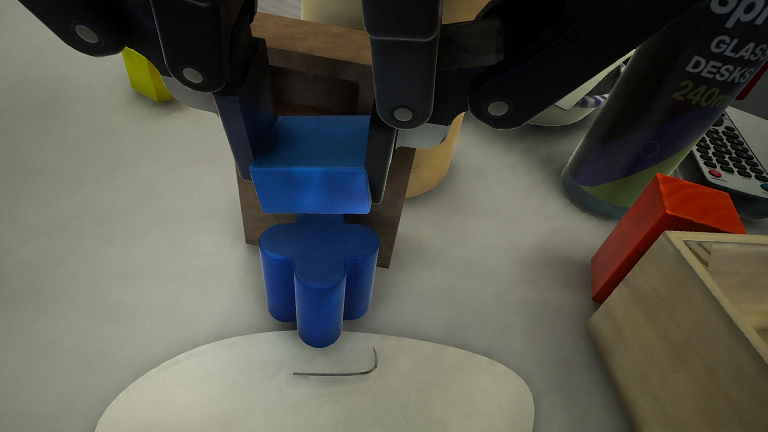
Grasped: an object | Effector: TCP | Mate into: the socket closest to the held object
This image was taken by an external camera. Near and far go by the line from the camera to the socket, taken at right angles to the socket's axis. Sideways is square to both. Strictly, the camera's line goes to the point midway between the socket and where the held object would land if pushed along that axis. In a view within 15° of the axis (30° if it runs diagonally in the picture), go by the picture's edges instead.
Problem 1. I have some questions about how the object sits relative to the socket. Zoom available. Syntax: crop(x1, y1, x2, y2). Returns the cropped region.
crop(140, 0, 480, 340)
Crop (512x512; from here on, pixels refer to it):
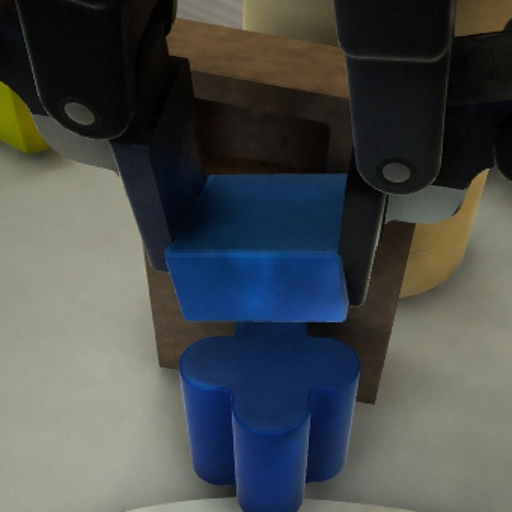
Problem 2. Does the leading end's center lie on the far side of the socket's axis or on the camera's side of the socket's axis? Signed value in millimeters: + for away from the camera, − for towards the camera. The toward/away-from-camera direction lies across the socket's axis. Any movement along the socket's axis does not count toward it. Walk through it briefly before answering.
Leading end at (288, 205), socket at (246, 151)
Gap along the axis ≈ 9.6 mm
Pushed straight in, it lands at (296, 184)
Its miss has a component of 6.3 px away from the camera
Scale that way ≈ 3.74 px/mm
Offset = 6.3 / 3.74 = 1.7 mm
=> 1.7
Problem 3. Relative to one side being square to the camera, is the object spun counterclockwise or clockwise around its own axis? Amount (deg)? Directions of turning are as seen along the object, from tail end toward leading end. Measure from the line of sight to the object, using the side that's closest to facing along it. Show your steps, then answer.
Across its leading end, its midline runs from (216, 206) to (361, 205)
Square to the camera, that would run from (215, 178) to (357, 231)
So it's rolled about 24° counterclockwise
=> counterclockwise, 24°
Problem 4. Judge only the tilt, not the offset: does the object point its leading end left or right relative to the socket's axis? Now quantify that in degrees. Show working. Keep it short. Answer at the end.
Leading end at (288, 205)
30 mm back along its center line: (258, 291)
If it were straight, that would be at (255, 290)
The difference has a component of 3.4 px right
At about 5.43 px/mm, that's 3.4 / 5.43 = 0.6 mm
Its tail end leans asin(0.6 / 30) = 1° that way, so its leading end points left
=> left, 1°
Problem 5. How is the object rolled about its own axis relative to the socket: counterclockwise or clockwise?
counterclockwise
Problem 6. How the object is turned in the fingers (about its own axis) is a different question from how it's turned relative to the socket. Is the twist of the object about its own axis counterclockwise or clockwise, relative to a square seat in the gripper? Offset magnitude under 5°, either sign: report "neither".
counterclockwise
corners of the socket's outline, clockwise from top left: (161, 91), (330, 122), (322, 204), (169, 177)
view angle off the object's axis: 34°
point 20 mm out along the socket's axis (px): (221, 197)
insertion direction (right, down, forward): [0.11, -0.67, 0.73]
